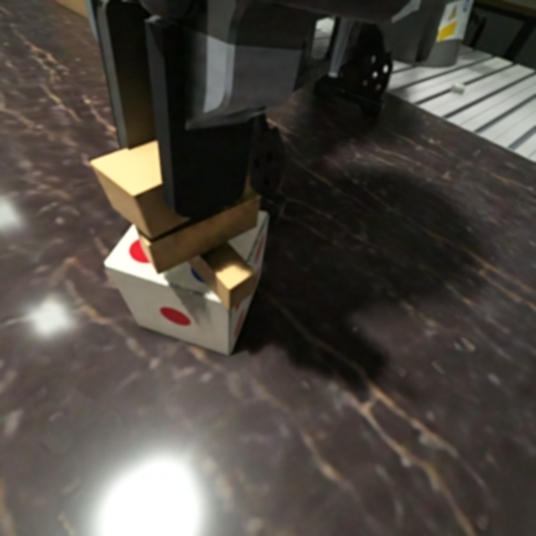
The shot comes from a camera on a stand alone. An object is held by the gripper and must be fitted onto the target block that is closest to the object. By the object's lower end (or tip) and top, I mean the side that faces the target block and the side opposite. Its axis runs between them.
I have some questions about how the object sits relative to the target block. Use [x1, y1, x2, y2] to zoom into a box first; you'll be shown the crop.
[30, 60, 280, 310]
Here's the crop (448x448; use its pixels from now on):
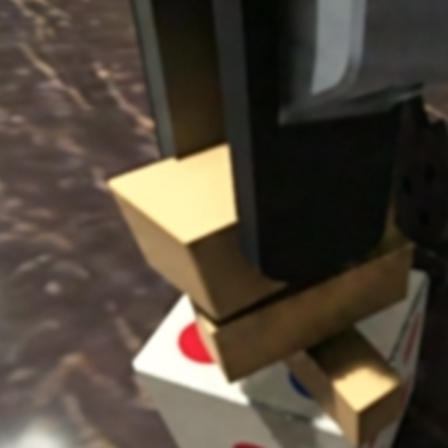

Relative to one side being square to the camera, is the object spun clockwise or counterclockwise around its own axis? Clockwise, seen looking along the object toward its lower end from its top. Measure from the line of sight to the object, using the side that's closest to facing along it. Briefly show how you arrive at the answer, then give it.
Across its lower end, its midline runs from [175, 295] to [363, 204]
Square to the camera, that would run from [162, 263] to [383, 228]
So it's rolled about 25° counterclockwise
Answer: Counterclockwise

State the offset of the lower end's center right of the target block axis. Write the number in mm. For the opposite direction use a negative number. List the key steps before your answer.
Lower end at [278, 245], target block at [306, 262]
Gap along the axis ≈ 5.8 mm
Pushed straight on, it lands at [282, 271]
Its miss has a component of 25.1 px left
Scale that way ≈ 5.74 px/mm
Offset = 25.1 / 5.74 = 4.4 mm
Answer: -4.4

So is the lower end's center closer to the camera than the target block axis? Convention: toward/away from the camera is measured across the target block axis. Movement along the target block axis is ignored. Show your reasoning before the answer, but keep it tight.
Lower end at [278, 245], target block at [306, 262]
Gap along the axis ≈ 5.8 mm
Pushed straight on, it lands at [282, 271]
Its miss has a component of 7.5 px closer to the camera
Scale that way ≈ 3.76 px/mm
Offset = 7.5 / 3.76 = 2.0 mm
Answer: Yes

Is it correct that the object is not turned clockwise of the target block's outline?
Yes

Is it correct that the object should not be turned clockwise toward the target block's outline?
No

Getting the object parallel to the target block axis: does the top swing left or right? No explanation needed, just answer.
Right

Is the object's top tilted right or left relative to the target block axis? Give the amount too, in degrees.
Left, 3 degrees
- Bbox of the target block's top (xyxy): [176, 208, 417, 332]
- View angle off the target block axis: 49 degrees
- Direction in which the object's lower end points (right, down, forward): [-0.05, 0.59, 0.80]
